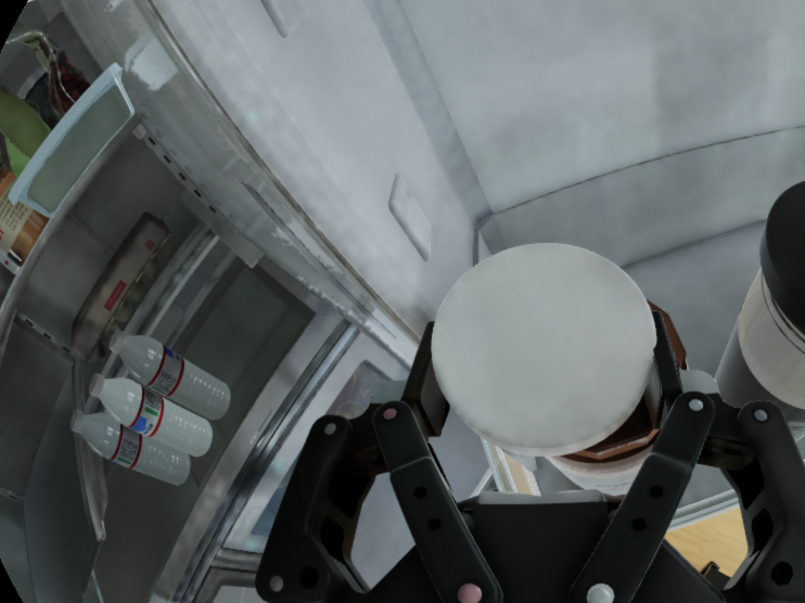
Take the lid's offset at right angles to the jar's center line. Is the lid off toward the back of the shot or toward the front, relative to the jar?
Toward the back
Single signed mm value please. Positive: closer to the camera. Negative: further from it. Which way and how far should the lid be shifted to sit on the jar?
6.2
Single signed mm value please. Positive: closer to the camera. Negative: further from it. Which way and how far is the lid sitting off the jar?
-6.2
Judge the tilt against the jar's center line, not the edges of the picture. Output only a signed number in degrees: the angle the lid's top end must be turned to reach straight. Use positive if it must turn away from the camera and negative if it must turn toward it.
4.6
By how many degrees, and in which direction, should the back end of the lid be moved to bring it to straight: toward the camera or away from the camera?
4.6°, away from the camera
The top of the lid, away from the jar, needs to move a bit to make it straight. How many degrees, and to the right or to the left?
8.1° to the left
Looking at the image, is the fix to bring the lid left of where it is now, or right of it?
The fix is to bring it right.
